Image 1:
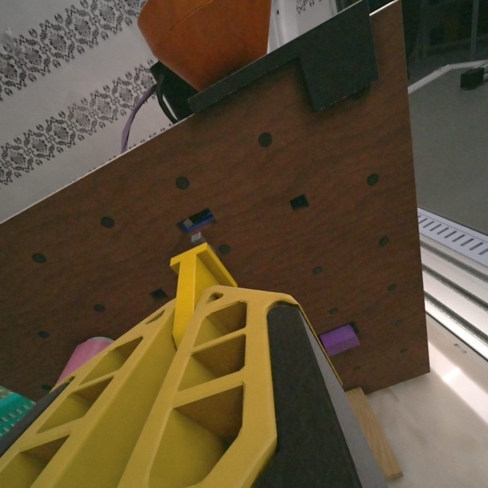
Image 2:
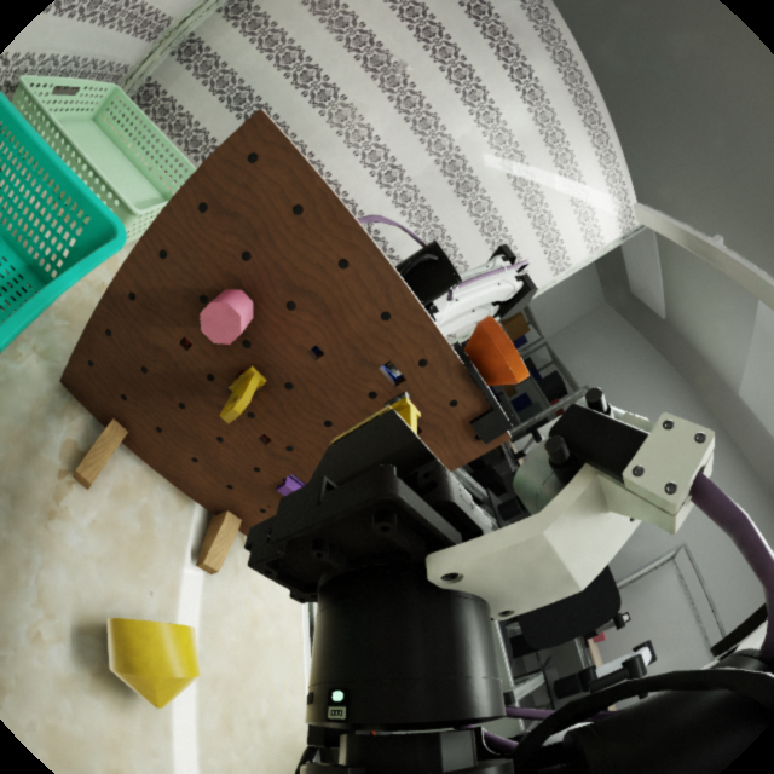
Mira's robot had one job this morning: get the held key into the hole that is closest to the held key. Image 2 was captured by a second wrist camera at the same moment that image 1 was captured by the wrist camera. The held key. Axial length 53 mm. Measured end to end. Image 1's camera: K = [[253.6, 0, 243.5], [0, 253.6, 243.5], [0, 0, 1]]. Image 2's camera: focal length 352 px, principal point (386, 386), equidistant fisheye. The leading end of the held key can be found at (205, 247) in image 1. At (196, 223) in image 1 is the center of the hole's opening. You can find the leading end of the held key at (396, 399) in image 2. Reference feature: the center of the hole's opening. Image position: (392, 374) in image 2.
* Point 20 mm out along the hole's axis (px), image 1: (194, 245)
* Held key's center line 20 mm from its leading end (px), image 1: (206, 282)
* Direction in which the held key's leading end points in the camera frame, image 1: [-0.12, -0.60, 0.79]
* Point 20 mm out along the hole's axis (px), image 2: (394, 391)
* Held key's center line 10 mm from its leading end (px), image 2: (396, 409)
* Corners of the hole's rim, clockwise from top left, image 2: (379, 368), (390, 360), (406, 379), (395, 386)
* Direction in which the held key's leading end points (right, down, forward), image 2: [0.04, -0.55, 0.83]
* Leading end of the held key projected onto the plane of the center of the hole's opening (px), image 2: (394, 380)
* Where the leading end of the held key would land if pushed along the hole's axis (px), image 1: (206, 223)
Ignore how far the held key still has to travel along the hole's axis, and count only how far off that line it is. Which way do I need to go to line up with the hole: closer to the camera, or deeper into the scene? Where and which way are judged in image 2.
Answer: Closer to the camera.
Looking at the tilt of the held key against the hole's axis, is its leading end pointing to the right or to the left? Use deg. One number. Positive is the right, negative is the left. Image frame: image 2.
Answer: 5
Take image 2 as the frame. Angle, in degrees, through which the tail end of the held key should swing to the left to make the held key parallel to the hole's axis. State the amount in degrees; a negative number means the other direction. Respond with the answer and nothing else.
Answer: -5
